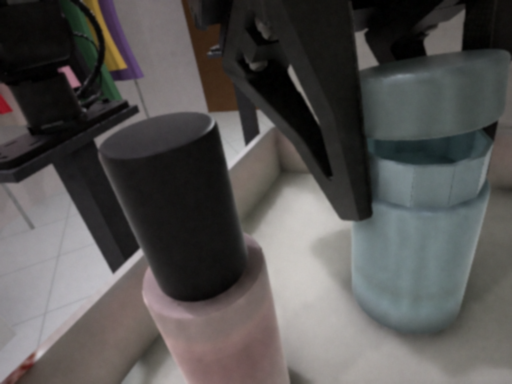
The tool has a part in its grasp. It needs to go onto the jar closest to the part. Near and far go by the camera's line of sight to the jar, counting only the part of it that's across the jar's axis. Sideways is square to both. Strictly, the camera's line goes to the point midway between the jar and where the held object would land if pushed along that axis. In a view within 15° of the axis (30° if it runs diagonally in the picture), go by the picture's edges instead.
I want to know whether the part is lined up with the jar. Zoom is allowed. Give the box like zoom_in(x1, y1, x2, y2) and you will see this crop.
zoom_in(262, 0, 512, 250)
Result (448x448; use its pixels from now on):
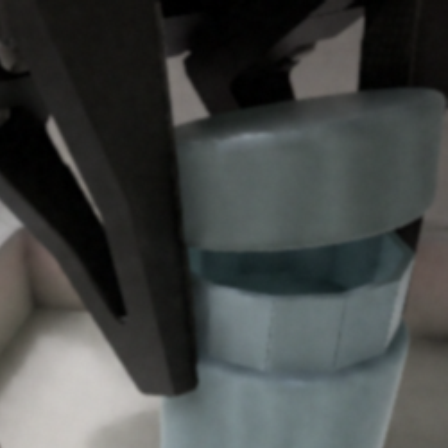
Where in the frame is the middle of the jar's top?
(283,249)
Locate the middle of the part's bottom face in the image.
(278,214)
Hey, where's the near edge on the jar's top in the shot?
(278,300)
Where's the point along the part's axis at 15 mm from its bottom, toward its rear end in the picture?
(278,121)
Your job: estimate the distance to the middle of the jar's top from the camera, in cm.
11.0 cm
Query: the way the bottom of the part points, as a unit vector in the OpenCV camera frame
[0.20, 0.90, 0.39]
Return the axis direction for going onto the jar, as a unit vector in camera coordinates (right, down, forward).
[0.16, 0.84, 0.52]
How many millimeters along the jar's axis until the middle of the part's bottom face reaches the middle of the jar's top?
4.8 mm
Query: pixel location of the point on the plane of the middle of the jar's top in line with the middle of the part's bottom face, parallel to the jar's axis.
(275,240)
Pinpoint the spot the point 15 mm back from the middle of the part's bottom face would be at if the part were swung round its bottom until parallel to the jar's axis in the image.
(288,122)
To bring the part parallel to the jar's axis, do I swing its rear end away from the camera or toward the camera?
Toward
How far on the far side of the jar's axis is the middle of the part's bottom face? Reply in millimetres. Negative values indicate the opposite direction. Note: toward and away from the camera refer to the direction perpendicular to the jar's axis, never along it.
3.4
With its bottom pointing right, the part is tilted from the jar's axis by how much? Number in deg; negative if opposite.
6
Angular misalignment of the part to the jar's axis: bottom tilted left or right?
Right
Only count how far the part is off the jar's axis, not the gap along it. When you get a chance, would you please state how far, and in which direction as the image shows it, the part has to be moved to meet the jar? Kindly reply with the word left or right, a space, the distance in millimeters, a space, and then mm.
right 1.3 mm
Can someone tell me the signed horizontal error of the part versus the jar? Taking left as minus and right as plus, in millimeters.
-1.3 mm
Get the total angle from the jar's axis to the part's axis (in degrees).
8°
